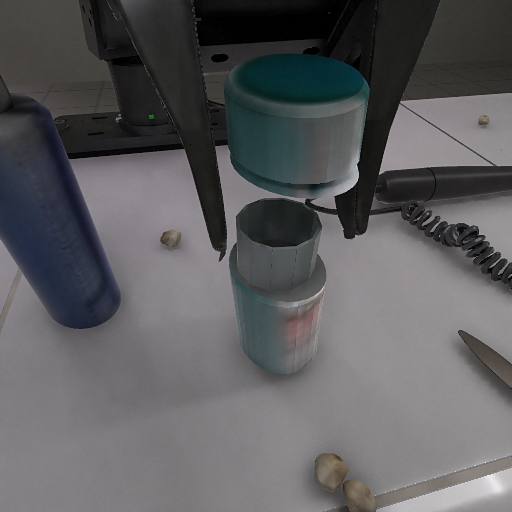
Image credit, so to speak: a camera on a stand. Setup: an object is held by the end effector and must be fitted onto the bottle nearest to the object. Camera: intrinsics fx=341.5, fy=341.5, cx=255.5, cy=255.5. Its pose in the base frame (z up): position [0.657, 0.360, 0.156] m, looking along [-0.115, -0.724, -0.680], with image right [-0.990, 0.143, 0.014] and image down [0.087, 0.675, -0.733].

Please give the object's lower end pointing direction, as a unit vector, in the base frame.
[0.00, -0.01, -1.00]

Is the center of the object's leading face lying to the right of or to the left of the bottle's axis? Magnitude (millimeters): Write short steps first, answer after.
Lower end at [292, 160], bottle at [278, 221]
Gap along the axis ≈ 24.6 mm
Pushed straight on, it lands at [286, 224]
Its miss has a component of 8.5 px to the right
Scale that way ≈ 2.82 px/mm
Offset = 8.5 / 2.82 = 3.0 mm
Final answer: Right, 3.0 mm

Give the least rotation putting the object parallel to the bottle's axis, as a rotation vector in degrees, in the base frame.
[1, 0, 0]

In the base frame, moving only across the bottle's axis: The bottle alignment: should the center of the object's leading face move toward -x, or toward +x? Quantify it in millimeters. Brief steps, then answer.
Move to the right ≈ -3.0 mm, along [-0.97, 0.25, 0.00]
Move further from the camera ≈ 1.2 mm, along [-0.25, -0.97, 0.00]
x: -3.0 × -0.97 + 1.2 × -0.25 = 2.6 mm
Final answer: +x, 2.6 mm

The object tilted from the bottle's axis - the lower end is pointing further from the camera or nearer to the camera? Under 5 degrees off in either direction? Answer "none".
none

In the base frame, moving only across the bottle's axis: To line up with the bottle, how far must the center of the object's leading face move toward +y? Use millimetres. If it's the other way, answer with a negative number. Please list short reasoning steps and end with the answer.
Move to the right ≈ -3.0 mm, along [-0.97, 0.25, 0.00]
Move further from the camera ≈ 1.2 mm, along [-0.25, -0.97, 0.00]
y: -3.0 × 0.25 + 1.2 × -0.97 = -1.9 mm
Final answer: -1.9

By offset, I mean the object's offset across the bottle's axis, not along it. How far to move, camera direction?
1.2 mm away from the camera.

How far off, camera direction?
1.2 mm too close to the camera.

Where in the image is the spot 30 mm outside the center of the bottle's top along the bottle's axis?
[284, 140]

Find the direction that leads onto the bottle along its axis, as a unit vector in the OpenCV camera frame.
[-0.01, 0.73, 0.68]

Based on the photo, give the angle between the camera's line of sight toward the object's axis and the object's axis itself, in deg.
63 degrees

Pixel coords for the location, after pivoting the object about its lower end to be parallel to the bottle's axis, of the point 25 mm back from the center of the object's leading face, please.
[301, 69]
